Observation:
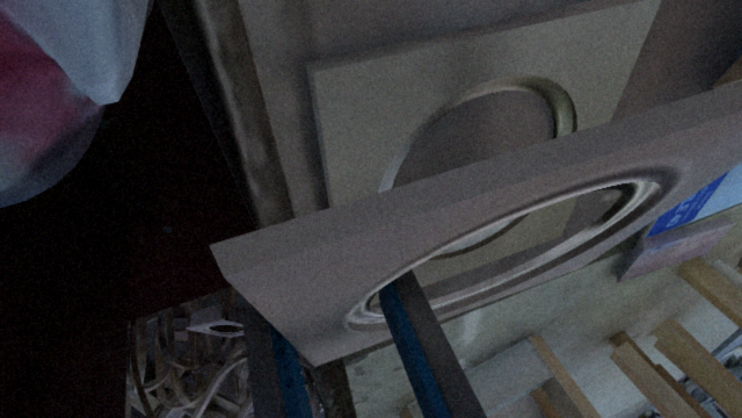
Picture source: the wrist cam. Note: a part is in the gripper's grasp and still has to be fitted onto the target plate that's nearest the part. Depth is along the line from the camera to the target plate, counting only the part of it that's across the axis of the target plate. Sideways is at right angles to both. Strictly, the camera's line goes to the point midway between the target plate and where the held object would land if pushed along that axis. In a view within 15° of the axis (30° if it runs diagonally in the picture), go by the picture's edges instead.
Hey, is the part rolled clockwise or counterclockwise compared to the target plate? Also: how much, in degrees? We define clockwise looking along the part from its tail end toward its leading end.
Counterclockwise, 4°
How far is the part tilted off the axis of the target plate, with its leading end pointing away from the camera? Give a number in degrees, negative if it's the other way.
-15
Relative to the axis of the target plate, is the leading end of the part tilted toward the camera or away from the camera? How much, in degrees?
Toward, 15°
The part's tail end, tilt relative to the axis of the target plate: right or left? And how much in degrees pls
Left, 12°
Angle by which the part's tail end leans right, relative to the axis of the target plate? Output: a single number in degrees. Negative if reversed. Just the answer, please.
-12
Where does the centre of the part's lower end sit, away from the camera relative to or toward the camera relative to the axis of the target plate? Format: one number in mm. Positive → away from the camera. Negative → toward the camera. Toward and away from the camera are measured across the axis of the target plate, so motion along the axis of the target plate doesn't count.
-29
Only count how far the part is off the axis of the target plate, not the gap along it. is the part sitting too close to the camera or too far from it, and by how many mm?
too close to the camera, 29 mm
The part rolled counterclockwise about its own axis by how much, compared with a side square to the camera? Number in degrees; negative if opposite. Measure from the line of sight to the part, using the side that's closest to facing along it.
-23
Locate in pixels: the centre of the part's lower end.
(489, 255)
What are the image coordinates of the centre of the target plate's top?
(479, 182)
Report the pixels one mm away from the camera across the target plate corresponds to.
1.5
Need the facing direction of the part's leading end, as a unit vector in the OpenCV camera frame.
[-0.34, -0.85, 0.41]
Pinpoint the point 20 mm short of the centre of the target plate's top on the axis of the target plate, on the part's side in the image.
(507, 213)
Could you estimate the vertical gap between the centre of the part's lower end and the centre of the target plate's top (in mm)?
45 mm
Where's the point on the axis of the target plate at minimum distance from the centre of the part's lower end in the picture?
(550, 261)
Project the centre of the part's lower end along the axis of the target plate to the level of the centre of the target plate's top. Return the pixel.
(422, 167)
